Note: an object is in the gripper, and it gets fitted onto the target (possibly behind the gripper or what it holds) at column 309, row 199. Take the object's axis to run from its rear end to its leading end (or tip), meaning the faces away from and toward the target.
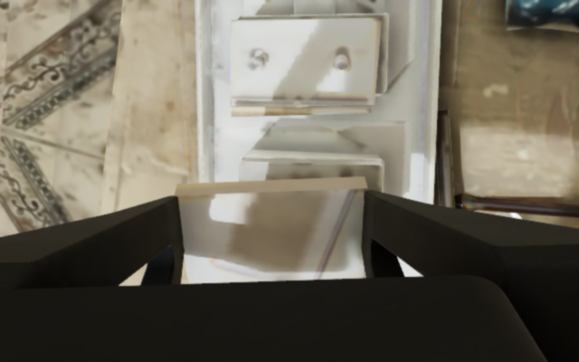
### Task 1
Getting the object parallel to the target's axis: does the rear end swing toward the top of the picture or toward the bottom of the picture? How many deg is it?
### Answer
22° up
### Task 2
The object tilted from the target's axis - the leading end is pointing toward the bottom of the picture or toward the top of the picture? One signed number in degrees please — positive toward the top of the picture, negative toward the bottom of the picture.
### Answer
+22
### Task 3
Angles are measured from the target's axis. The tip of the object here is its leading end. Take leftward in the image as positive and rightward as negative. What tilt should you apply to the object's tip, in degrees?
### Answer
-11°
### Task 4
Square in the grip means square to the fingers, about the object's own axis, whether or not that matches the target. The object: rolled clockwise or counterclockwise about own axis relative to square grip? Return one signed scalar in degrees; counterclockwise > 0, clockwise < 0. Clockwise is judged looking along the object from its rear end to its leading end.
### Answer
+2
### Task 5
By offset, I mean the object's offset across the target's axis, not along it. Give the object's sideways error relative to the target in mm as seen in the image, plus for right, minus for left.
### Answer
-4.5 mm
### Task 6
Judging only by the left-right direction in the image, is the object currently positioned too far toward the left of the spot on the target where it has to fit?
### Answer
Yes
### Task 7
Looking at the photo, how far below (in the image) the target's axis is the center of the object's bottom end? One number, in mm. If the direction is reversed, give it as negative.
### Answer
+0.3
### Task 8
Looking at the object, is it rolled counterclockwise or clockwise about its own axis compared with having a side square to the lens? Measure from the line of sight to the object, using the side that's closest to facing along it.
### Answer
Counterclockwise
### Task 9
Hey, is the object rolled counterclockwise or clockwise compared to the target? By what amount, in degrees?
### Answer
1° counterclockwise
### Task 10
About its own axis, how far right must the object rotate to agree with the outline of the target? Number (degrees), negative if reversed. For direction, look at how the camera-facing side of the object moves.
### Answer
+1
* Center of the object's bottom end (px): [274, 224]
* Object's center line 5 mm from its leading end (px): [274, 235]
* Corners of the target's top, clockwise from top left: [237, 160], [385, 164], [382, 238], [238, 231]
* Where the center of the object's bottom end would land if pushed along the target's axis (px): [295, 199]
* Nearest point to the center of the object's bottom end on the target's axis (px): [291, 223]
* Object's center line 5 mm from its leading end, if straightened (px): [270, 228]
